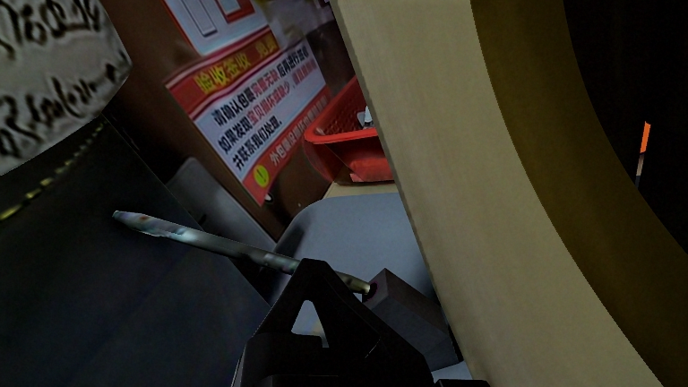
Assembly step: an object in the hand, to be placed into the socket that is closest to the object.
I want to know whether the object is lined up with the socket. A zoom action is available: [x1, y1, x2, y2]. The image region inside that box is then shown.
[320, 240, 420, 340]
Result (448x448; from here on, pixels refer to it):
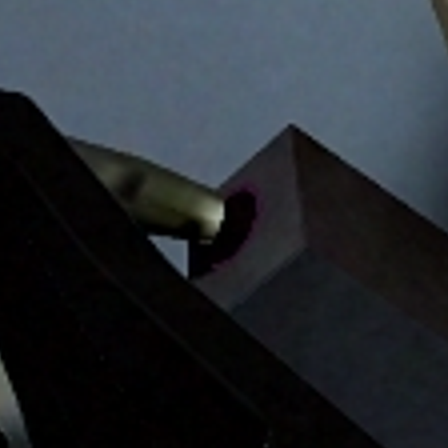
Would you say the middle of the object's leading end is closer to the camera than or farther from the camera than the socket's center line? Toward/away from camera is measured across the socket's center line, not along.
Closer
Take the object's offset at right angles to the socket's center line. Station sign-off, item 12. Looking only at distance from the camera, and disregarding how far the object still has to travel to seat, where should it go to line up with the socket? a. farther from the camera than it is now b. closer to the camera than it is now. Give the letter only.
a
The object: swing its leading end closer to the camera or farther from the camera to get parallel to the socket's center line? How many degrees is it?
11 deg farther
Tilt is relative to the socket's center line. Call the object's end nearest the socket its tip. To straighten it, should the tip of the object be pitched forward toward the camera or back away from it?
The tip should be pitched back away from the camera.
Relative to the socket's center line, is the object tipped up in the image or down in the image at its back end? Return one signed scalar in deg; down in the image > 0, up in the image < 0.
+17
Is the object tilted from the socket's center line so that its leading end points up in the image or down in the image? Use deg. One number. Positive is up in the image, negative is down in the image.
+17
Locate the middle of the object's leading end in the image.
[215, 217]
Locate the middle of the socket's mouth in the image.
[230, 226]
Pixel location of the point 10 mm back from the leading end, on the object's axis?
[141, 196]
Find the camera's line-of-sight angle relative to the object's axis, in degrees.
74
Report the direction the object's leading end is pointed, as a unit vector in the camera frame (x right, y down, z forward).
[0.95, 0.31, 0.11]
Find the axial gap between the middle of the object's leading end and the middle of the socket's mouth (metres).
0.0041
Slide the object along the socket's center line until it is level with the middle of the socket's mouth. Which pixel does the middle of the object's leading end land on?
[239, 233]
